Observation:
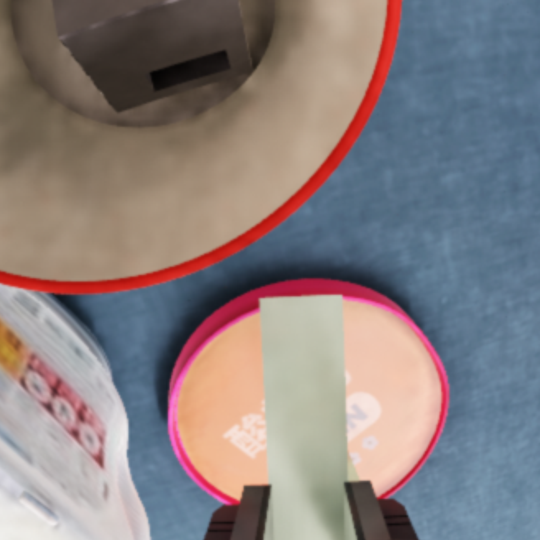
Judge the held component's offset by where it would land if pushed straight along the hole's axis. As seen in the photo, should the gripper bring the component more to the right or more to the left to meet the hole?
It should bring it more to the left.

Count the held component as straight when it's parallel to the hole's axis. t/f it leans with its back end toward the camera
false

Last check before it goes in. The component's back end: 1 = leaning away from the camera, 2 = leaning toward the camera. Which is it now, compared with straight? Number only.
1

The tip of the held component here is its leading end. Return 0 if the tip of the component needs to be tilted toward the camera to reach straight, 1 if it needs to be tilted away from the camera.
1

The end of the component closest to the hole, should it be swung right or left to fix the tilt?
It should be swung left.

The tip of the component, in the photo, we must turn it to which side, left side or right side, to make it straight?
left

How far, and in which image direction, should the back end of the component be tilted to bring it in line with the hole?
13° to the right
